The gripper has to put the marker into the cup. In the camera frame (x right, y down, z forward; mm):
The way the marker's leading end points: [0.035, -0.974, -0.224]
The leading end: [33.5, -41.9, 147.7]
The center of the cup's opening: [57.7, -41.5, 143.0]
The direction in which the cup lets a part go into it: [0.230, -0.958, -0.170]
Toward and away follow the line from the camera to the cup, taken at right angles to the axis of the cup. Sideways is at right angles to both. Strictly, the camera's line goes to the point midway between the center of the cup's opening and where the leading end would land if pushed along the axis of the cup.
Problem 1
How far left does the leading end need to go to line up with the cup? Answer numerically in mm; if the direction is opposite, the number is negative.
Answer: -23.9
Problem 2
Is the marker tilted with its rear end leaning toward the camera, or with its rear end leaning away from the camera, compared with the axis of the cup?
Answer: Away
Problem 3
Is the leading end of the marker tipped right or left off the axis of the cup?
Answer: Left
